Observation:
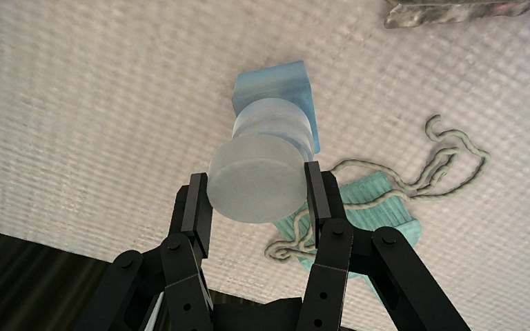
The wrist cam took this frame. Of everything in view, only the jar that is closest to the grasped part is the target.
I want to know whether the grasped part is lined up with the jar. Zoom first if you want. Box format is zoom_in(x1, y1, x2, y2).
zoom_in(170, 10, 390, 230)
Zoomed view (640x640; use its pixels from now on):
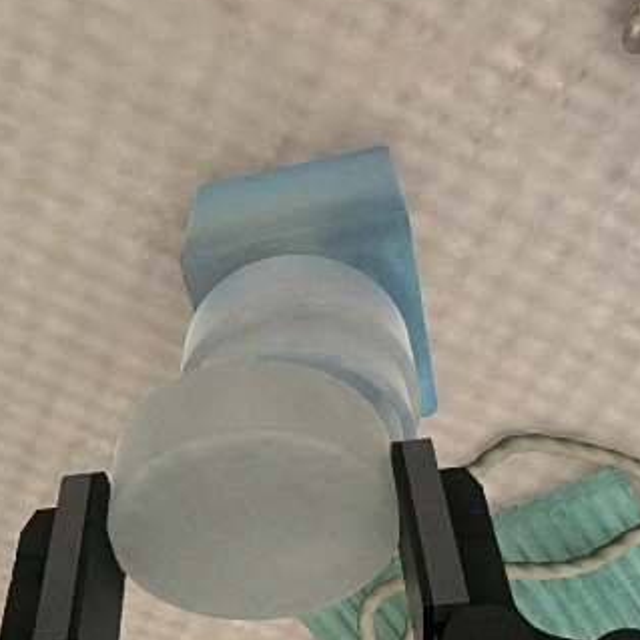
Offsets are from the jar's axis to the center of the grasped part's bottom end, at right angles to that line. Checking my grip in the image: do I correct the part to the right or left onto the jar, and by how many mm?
Right, 8.6 mm
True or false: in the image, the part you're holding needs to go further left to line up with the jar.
False
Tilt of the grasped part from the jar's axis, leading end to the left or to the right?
Left
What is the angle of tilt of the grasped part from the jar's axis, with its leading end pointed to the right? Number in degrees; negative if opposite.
-2
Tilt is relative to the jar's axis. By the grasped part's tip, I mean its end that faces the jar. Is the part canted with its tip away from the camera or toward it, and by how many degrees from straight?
Tip toward the camera, 13°
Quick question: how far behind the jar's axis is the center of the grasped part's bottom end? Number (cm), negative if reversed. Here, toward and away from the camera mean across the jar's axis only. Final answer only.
-0.31
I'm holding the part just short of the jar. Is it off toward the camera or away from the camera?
It's off toward the camera.
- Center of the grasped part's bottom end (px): [253, 461]
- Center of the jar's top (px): [299, 455]
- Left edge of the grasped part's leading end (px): [115, 464]
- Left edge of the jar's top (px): [179, 454]
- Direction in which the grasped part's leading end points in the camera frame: [-0.03, -0.72, 0.70]
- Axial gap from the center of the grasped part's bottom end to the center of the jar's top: 0.69 cm
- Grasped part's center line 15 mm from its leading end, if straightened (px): [251, 510]
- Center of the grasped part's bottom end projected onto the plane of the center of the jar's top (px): [254, 441]
